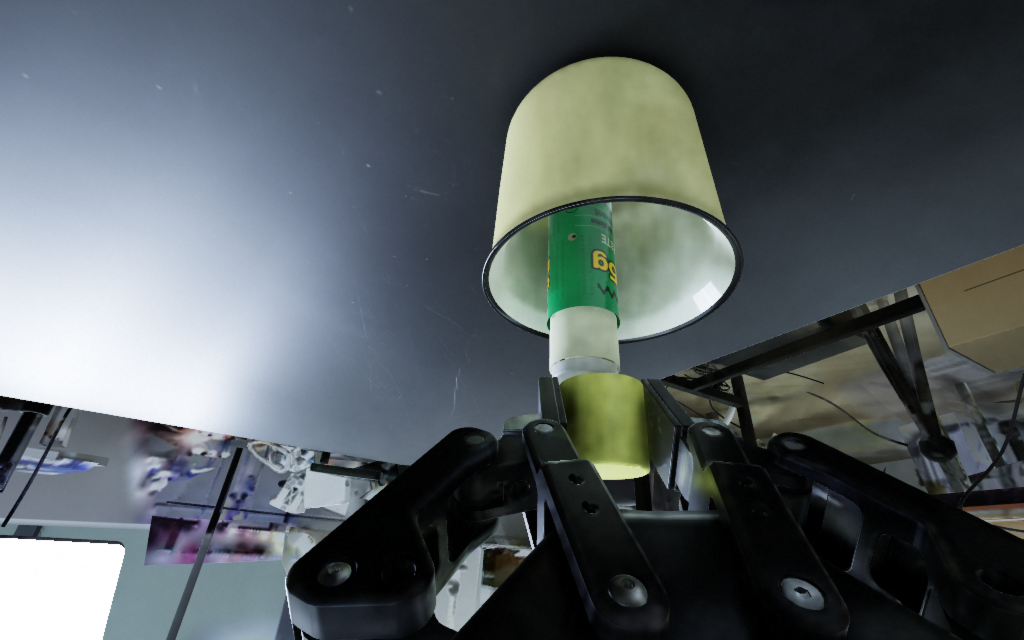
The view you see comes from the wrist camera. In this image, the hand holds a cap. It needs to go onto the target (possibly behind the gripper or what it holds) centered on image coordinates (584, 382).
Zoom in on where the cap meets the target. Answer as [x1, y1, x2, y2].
[520, 290, 730, 500]
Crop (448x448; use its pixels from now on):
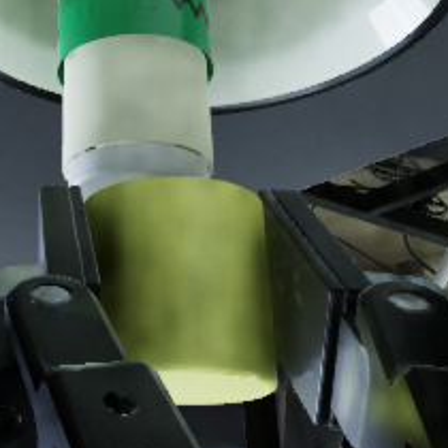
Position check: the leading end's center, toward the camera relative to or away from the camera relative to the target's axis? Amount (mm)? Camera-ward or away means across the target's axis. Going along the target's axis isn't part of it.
toward, 5 mm
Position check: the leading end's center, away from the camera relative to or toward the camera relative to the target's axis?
toward
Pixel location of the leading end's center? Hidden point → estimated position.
[171, 208]
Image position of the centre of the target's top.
[138, 197]
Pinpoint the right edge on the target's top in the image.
[209, 197]
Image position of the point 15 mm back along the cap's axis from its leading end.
[175, 296]
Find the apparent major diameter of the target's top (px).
140 px
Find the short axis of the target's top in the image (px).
52 px
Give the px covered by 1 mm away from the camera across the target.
2.1
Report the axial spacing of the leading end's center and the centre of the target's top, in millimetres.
4 mm
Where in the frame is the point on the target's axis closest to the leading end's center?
[138, 220]
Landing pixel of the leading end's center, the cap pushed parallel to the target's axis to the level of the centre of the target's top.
[170, 185]
